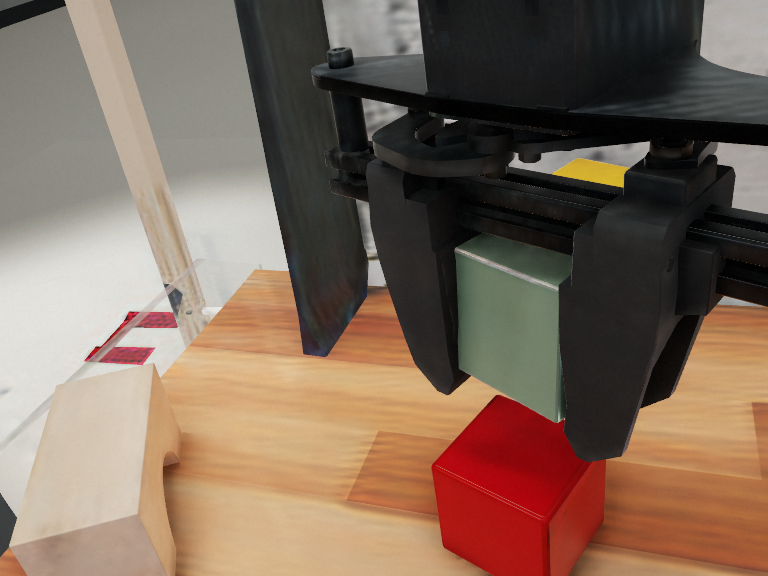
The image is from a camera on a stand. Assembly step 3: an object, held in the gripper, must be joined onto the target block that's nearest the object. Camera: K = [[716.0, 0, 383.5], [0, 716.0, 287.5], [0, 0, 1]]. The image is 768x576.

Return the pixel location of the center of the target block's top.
(518, 449)
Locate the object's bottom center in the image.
(547, 364)
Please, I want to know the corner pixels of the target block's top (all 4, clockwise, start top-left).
(496, 391), (608, 433), (546, 521), (427, 464)
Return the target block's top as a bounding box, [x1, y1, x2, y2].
[427, 391, 608, 521]
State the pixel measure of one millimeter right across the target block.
4.4
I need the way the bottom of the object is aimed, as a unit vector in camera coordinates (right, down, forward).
[0.09, 0.89, 0.45]
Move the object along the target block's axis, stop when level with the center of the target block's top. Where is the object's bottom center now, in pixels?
(549, 448)
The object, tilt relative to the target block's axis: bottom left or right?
Left
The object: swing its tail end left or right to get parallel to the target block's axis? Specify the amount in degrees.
Left, 2 deg
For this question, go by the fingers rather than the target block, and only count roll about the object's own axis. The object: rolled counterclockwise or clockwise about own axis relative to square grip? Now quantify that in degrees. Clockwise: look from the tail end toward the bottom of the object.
Clockwise, 8 deg
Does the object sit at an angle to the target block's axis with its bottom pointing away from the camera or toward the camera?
Toward
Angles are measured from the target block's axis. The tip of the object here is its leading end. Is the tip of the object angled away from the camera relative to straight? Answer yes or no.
no
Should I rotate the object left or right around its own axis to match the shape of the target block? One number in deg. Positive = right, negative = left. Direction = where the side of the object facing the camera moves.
12
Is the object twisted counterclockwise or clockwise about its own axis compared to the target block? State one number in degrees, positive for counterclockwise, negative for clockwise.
-12
